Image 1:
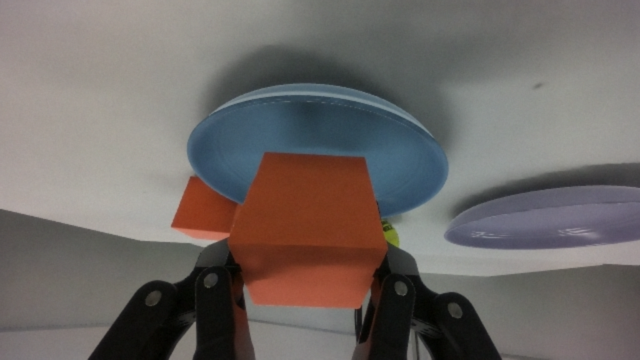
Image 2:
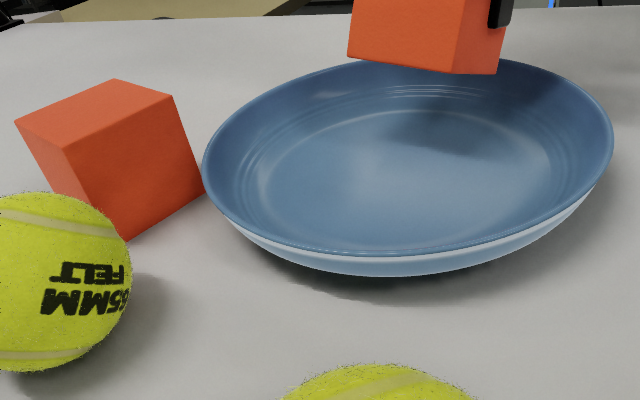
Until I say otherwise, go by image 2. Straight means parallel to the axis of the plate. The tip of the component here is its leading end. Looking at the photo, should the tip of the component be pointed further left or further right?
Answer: It should be pointed further right.

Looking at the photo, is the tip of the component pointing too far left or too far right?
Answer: It's pointing too far left.

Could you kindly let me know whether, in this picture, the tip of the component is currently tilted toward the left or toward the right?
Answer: The tip is tilted toward the left.

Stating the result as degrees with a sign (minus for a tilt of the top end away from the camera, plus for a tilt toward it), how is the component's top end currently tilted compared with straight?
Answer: -18°

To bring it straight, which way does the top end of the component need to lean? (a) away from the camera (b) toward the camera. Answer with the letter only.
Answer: b

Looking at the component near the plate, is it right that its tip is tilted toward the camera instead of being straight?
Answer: Yes

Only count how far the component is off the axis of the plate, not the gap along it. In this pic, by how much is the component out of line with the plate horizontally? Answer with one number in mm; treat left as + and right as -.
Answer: -17.3 mm

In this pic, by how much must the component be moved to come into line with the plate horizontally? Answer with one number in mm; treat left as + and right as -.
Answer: +17.3 mm

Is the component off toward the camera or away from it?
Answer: away

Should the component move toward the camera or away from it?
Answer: toward

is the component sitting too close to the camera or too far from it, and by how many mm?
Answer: too far from the camera, 30.4 mm
